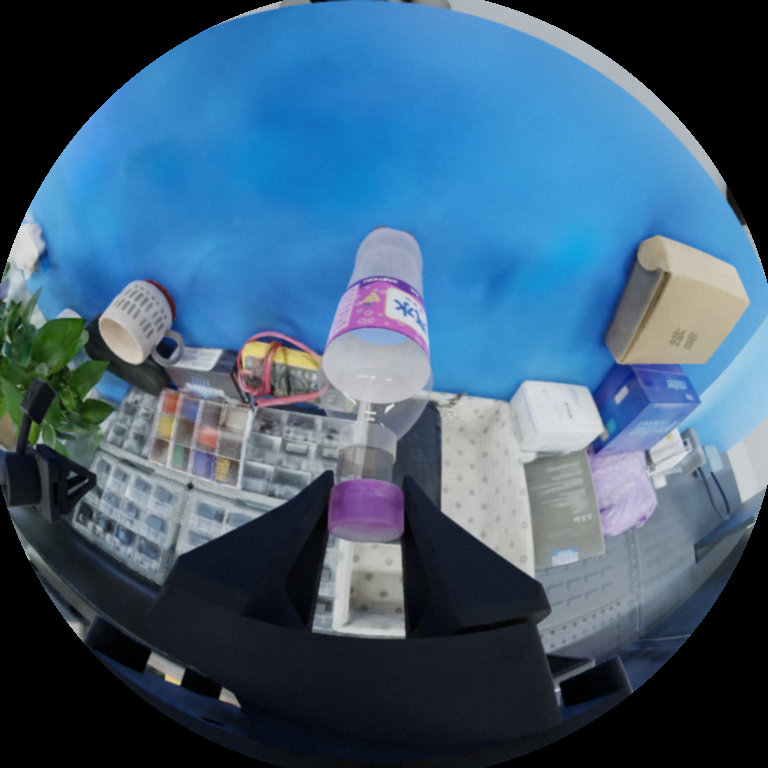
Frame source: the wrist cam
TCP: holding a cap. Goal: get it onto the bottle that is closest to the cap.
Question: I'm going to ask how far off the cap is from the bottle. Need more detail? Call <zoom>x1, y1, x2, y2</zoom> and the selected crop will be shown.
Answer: <zoom>320, 420, 450, 550</zoom>
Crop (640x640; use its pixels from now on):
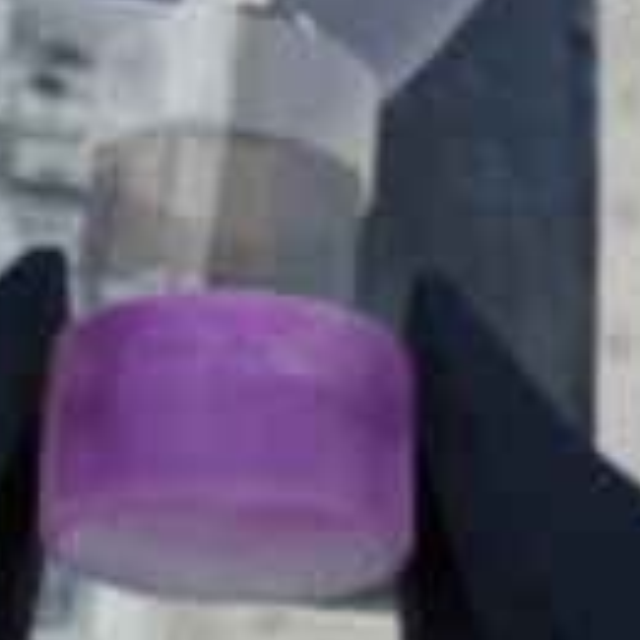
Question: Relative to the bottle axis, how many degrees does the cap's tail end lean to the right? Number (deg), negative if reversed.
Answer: 2.9
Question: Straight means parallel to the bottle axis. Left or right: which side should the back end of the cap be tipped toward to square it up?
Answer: Left
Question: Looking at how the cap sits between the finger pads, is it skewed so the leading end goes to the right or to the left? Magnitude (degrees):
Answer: 2.0° left
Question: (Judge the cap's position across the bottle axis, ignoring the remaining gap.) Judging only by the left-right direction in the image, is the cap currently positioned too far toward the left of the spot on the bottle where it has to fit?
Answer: No
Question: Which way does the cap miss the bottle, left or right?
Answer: right
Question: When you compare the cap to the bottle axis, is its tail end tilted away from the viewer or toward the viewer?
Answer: toward
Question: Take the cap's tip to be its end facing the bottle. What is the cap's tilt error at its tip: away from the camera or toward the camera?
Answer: The tip is off by 9.9° away from the camera.
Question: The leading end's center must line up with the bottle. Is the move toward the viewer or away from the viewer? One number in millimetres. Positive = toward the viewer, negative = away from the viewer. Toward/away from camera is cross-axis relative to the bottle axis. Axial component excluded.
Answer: -0.3
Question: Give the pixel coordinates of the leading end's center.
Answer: [230, 372]
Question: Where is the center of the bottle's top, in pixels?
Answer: [213, 313]
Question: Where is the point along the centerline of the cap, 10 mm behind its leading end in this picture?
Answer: [227, 481]
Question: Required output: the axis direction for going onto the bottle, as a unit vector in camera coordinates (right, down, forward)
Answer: [0.06, -0.77, 0.63]
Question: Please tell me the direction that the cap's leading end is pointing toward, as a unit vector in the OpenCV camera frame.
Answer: [0.00, -0.66, 0.75]
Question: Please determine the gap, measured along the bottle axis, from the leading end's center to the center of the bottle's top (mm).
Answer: 5.2
